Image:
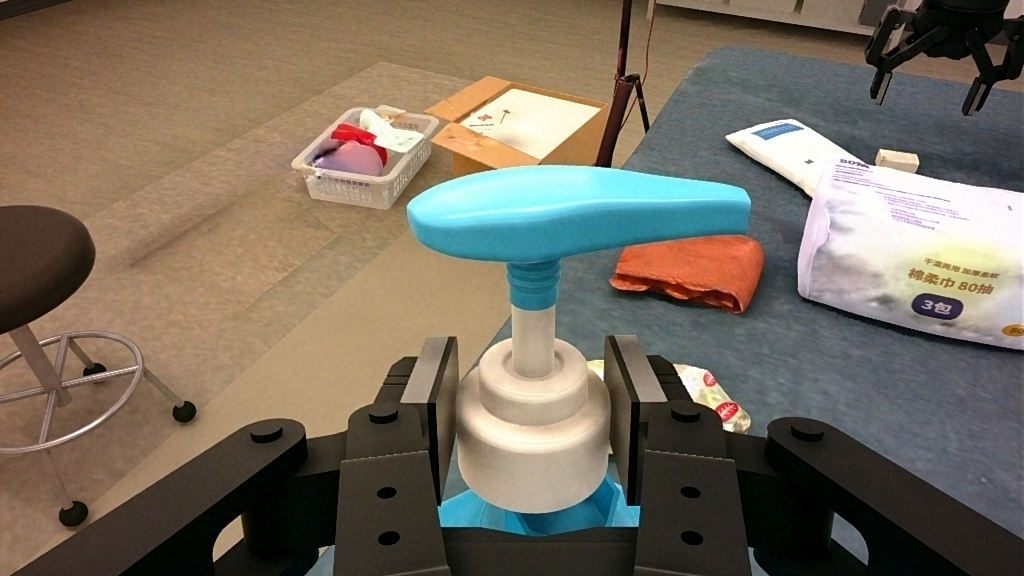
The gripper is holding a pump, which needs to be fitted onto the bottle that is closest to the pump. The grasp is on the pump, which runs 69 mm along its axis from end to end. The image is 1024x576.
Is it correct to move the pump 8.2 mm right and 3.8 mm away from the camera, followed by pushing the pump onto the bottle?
Not yet. Tilt the pump's back end 2° right and 10° towards the camera, pivoting on its leading end. Then make that move, and slide it straight on.
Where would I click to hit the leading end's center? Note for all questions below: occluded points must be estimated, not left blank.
x=532, y=455
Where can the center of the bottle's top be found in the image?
x=563, y=494
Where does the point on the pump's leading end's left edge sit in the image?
x=459, y=450
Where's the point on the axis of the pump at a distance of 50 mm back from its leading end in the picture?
x=533, y=268
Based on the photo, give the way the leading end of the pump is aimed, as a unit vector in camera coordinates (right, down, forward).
[0.01, 0.87, 0.48]
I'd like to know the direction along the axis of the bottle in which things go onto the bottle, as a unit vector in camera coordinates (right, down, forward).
[-0.01, 0.78, 0.63]
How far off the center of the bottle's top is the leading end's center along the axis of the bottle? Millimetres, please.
20.4 mm
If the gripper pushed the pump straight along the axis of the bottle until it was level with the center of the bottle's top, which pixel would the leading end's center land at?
x=530, y=504
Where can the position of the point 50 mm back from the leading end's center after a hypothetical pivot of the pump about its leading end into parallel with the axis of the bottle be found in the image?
x=540, y=293
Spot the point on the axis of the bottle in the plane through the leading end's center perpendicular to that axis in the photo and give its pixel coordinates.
x=568, y=445
